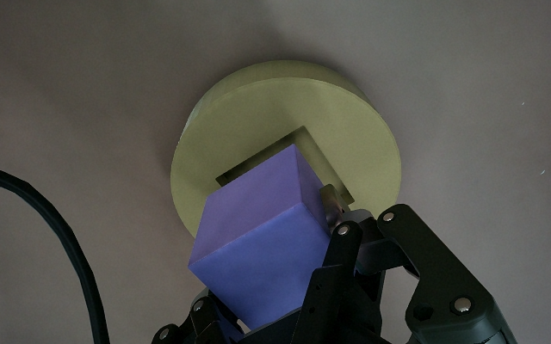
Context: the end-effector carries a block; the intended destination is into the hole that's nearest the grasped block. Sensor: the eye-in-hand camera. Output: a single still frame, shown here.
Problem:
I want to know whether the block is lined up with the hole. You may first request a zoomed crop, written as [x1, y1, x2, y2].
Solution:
[160, 20, 480, 340]
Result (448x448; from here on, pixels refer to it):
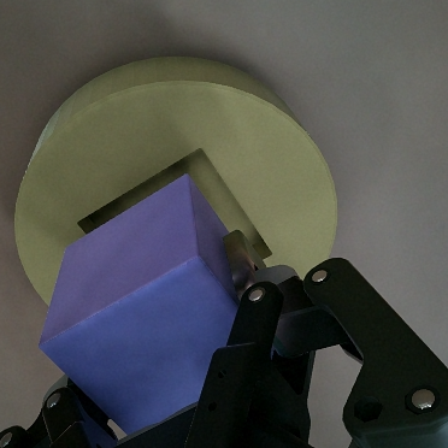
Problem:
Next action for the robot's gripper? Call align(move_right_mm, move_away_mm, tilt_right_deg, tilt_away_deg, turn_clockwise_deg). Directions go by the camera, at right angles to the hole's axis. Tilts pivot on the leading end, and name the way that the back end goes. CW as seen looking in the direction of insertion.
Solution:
align(6.0, 2.7, 1, 3, 1)
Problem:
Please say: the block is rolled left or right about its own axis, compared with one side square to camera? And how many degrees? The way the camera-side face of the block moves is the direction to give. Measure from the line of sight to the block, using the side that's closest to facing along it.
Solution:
Left, 32°
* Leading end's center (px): (166, 264)
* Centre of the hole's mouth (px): (177, 238)
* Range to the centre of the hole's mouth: 24.9 cm
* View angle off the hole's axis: 34°
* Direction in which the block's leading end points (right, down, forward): [-0.01, -0.46, 0.89]
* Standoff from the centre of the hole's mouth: 22.4 mm
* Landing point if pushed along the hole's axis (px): (163, 235)
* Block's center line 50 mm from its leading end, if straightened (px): (172, 350)
